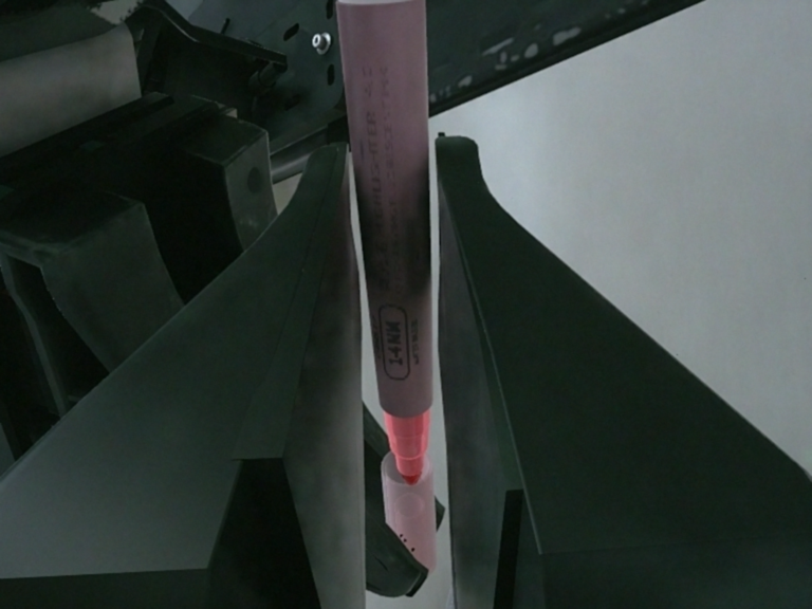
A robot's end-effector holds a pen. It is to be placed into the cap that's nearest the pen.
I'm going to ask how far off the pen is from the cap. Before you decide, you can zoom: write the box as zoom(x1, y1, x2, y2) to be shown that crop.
zoom(310, 370, 530, 590)
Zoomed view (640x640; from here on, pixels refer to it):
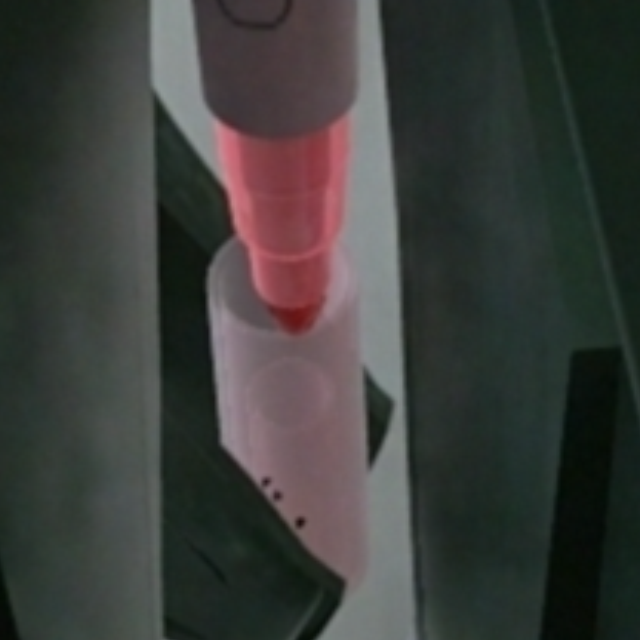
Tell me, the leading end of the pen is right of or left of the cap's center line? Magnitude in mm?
Right, 1 mm
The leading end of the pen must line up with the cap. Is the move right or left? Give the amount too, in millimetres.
Left, 1 mm
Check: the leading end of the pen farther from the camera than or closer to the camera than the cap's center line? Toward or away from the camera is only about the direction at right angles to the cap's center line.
Closer
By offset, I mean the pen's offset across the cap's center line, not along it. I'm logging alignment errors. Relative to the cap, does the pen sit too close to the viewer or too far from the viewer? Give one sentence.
It sits too close to the viewer.
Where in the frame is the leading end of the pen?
(295, 332)
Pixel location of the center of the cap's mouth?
(282, 278)
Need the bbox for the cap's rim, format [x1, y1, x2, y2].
[219, 227, 347, 331]
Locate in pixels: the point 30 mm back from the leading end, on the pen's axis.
(276, 48)
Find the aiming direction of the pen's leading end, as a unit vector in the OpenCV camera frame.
[0.05, 0.83, 0.56]
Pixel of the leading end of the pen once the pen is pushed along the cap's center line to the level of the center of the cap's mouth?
(296, 355)
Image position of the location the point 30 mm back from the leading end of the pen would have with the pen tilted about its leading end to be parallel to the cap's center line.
(277, 53)
